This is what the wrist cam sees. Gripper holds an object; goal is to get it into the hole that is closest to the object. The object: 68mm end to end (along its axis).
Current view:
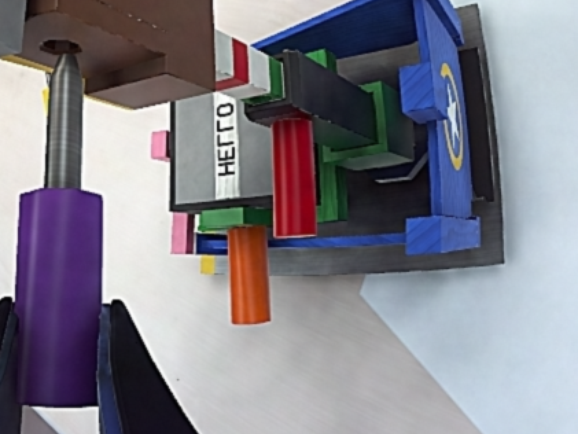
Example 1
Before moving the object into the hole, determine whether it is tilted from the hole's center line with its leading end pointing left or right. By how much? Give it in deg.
left, 1 deg
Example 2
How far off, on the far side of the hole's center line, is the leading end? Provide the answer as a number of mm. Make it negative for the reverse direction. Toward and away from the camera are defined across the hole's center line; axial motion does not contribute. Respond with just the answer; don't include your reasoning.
-1.7
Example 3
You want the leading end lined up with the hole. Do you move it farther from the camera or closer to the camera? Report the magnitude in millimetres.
farther, 1.7 mm
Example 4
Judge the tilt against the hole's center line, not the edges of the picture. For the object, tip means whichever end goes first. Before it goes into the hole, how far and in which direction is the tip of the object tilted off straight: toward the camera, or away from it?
9° away from the camera
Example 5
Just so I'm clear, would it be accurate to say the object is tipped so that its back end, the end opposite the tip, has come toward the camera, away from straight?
Yes
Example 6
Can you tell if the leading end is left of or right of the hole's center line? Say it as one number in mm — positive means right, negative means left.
+1.6
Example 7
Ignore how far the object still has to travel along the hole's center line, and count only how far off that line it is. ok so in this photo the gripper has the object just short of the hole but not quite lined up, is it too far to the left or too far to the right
too far to the right
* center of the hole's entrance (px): [60, 47]
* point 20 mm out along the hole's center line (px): [54, 140]
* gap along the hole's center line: 2.6 mm
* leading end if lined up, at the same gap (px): [59, 59]
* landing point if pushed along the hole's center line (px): [68, 45]
